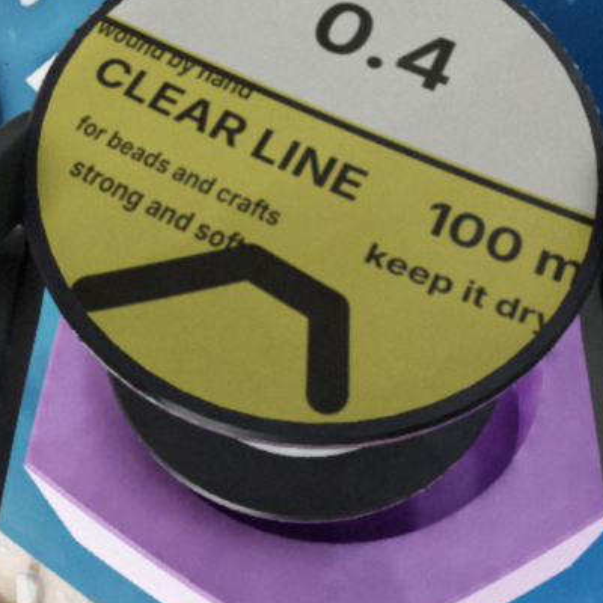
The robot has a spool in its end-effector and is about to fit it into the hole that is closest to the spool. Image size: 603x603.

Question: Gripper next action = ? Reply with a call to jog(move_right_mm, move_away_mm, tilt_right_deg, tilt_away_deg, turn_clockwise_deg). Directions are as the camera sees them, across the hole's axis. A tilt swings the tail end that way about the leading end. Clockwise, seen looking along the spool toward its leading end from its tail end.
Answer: jog(5.3, 0.1, -1, 10, 0)
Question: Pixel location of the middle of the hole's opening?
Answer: (336, 349)
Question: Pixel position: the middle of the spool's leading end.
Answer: (306, 328)
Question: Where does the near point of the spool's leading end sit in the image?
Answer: (295, 523)
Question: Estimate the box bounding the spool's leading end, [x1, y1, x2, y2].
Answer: [106, 158, 506, 522]
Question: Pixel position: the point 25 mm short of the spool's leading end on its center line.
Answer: (310, 274)
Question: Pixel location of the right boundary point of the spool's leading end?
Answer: (506, 333)
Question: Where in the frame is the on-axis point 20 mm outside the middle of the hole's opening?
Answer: (340, 293)
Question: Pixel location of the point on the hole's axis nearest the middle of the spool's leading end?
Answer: (337, 329)
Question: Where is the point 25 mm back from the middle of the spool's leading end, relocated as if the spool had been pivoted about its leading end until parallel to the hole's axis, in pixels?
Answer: (308, 250)
